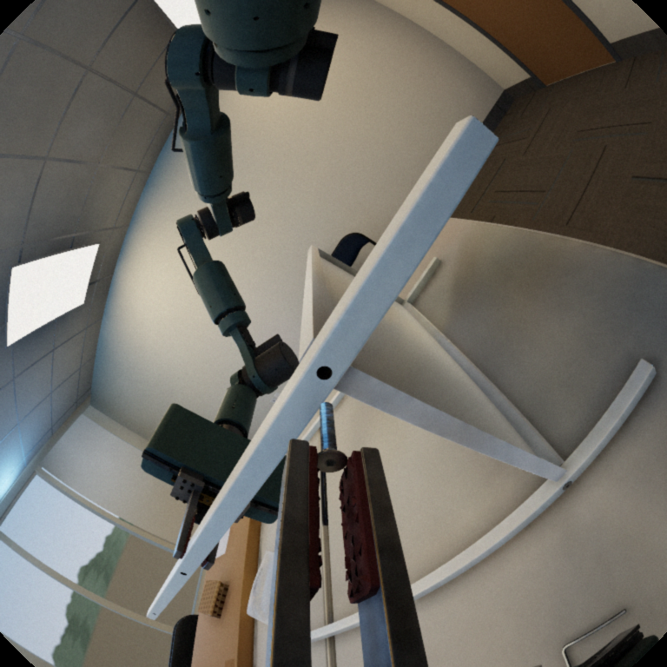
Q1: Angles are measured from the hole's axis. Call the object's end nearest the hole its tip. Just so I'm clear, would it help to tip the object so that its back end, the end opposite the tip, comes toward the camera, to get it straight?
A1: Yes
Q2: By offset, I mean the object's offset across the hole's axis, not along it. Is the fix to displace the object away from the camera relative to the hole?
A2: No
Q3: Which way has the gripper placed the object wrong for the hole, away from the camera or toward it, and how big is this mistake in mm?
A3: Away from the camera, 3 mm.
